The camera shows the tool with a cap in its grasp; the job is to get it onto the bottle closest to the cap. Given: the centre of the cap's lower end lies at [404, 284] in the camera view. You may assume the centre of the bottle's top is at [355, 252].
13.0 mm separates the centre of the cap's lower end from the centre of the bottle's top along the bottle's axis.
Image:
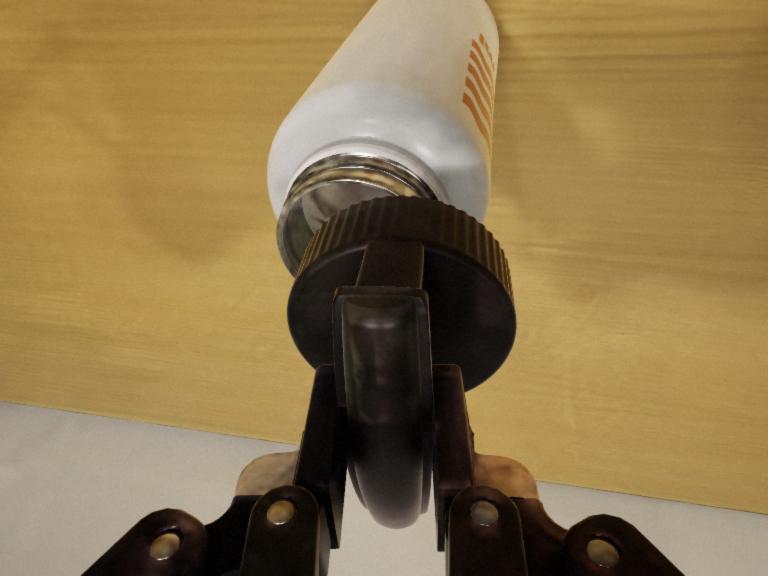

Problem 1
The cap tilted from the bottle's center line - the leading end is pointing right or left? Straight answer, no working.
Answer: Left
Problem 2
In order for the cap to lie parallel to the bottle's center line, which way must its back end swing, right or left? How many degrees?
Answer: Left, 4.8°
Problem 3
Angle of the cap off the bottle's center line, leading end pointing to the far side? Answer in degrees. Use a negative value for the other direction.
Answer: 1.5
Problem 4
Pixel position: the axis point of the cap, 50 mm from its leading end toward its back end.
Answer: [391, 409]
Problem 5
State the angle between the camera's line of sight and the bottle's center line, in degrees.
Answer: 39.4°
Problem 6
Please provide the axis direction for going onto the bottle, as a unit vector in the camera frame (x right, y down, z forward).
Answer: [0.18, -0.65, 0.74]
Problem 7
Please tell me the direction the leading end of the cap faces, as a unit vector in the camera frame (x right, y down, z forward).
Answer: [0.10, -0.65, 0.76]
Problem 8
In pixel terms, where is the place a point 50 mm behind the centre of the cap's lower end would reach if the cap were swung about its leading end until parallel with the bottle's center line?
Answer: [374, 408]
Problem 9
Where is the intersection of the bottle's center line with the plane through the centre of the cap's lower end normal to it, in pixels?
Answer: [346, 275]
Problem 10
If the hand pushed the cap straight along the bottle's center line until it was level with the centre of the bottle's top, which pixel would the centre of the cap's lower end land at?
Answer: [410, 260]
